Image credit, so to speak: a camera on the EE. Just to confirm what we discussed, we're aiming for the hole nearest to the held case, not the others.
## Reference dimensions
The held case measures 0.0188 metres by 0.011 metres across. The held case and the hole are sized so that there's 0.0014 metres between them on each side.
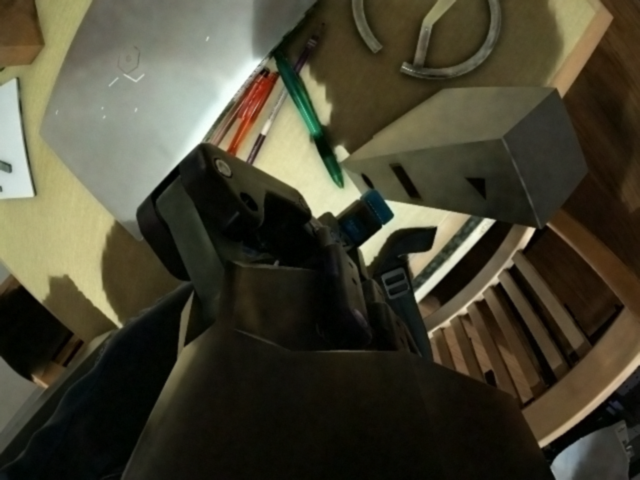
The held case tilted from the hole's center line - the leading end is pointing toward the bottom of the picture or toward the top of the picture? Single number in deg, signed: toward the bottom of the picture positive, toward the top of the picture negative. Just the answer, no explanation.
-1
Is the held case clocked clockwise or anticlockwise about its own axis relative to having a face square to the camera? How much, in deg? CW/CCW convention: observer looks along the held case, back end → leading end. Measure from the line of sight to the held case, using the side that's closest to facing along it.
Clockwise, 16°
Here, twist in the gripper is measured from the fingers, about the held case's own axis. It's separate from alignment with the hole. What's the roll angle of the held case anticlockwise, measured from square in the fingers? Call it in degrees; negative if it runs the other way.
+1
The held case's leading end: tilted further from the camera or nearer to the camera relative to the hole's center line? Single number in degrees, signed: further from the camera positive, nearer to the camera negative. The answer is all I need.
0
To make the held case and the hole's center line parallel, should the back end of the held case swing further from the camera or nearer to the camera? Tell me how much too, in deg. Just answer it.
0°
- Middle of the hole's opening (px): (406, 182)
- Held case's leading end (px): (383, 201)
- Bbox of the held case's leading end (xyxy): [369, 188, 396, 216]
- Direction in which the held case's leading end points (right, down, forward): [0.77, -0.64, 0.04]
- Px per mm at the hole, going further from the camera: 0.6
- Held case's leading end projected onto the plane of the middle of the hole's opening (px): (406, 183)
